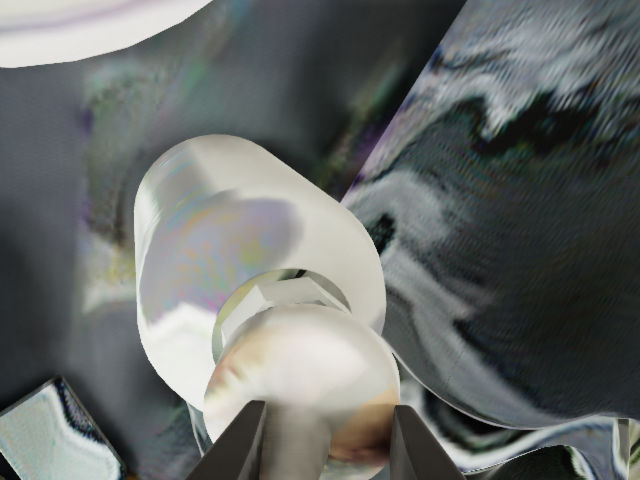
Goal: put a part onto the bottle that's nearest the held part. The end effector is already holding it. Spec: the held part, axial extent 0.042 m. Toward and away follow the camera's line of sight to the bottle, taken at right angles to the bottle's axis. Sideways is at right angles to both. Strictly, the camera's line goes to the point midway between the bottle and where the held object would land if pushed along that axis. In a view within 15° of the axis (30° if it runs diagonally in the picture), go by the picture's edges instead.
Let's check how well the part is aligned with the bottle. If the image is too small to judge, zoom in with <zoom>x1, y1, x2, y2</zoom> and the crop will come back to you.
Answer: <zoom>120, 160, 440, 480</zoom>
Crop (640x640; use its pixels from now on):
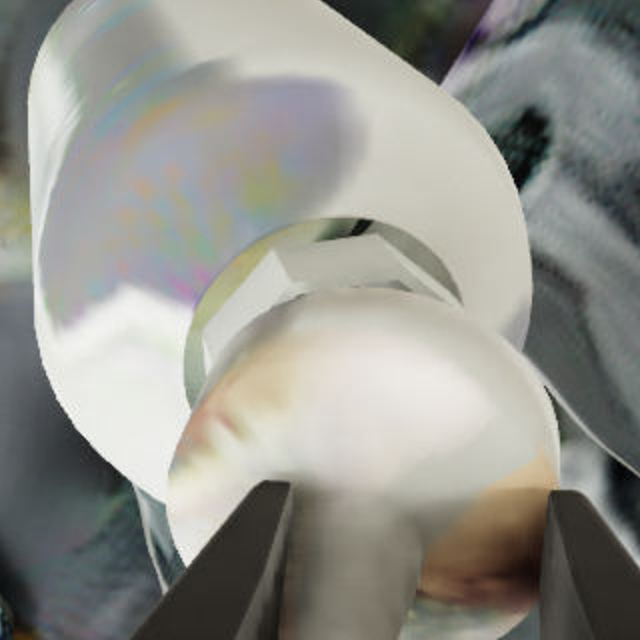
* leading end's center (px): (377, 437)
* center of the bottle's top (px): (354, 398)
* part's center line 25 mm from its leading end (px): (338, 626)
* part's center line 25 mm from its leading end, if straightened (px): (461, 588)
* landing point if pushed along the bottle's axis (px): (355, 397)
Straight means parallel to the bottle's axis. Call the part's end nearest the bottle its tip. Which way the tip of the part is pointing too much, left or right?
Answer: It points too much to the right.
